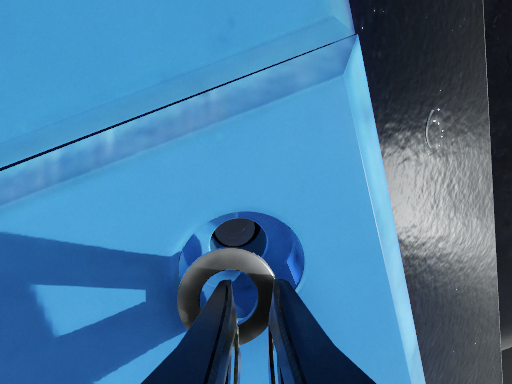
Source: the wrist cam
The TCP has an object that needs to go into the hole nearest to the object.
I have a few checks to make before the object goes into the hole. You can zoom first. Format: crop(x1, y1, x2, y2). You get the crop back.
crop(110, 74, 420, 384)
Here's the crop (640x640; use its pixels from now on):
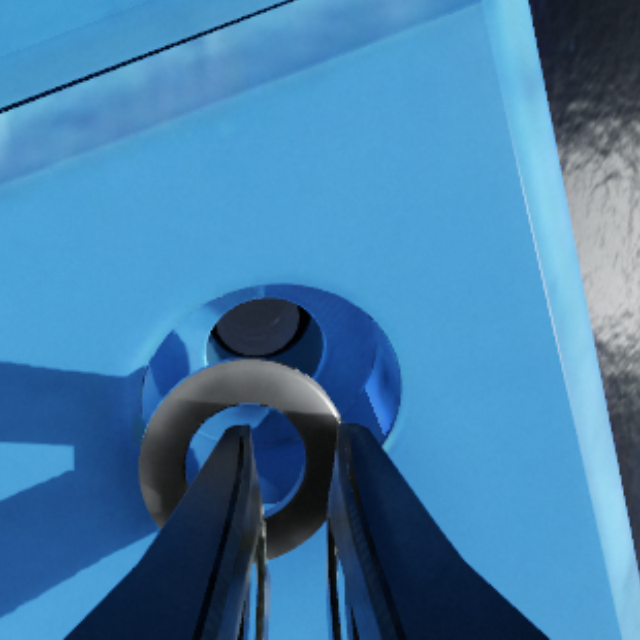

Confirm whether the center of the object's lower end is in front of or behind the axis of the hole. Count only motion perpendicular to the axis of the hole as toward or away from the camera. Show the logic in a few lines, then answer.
Leading end at [245, 457], hole at [274, 402]
Gap along the axis ≈ 7.2 mm
Pushed straight in, it lands at [242, 427]
Its miss has a component of 19.5 px away from the viewer
Scale that way ≈ 5.37 px/mm
Offset = 19.5 / 5.37 = 3.6 mm
Final answer: behind

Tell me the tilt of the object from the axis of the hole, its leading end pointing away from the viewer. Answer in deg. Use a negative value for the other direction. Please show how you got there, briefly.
If it were straight, the object would be seen about 39° from end-on
It's seen about 22° from end-on
Its tail end leans 39 - 22 = 17° toward the viewer, so its leading end points away from the viewer
Final answer: 17

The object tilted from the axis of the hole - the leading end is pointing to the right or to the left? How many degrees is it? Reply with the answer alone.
left, 3°

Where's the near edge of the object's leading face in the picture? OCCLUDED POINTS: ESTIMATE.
[230, 357]

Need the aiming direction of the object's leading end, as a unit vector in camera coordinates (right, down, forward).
[-0.16, -0.07, 0.99]
